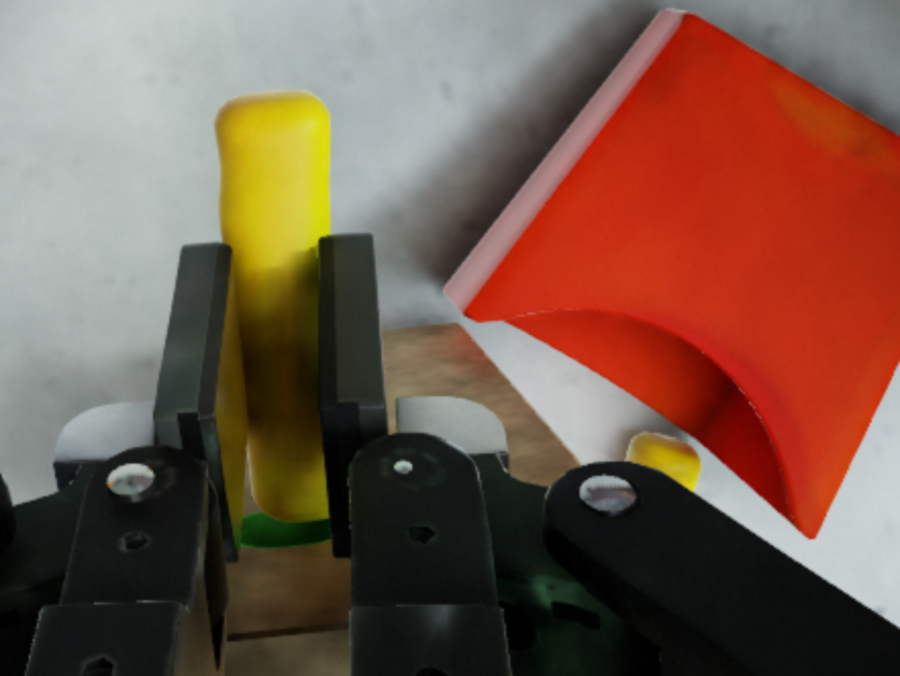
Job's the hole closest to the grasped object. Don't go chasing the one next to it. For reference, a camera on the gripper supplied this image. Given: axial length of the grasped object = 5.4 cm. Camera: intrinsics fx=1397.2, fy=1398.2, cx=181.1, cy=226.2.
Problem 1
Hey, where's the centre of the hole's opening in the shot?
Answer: [290, 526]

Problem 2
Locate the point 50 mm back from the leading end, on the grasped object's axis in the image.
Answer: [272, 128]

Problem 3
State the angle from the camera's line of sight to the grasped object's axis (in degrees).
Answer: 65.3 degrees

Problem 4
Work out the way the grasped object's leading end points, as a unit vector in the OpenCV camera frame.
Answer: [0.10, 0.97, 0.22]

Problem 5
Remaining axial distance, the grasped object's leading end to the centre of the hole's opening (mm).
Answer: 2.3 mm

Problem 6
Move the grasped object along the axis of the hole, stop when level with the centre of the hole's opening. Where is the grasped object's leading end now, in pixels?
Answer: [308, 527]

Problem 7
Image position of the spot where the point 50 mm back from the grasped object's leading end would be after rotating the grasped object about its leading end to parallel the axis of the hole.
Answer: [269, 125]

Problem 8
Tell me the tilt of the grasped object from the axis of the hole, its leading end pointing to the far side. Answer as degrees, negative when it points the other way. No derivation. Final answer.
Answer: 2.9

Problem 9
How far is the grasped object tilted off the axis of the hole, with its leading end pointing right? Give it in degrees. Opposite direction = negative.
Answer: -0.3

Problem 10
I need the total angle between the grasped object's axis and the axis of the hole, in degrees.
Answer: 2.9 degrees
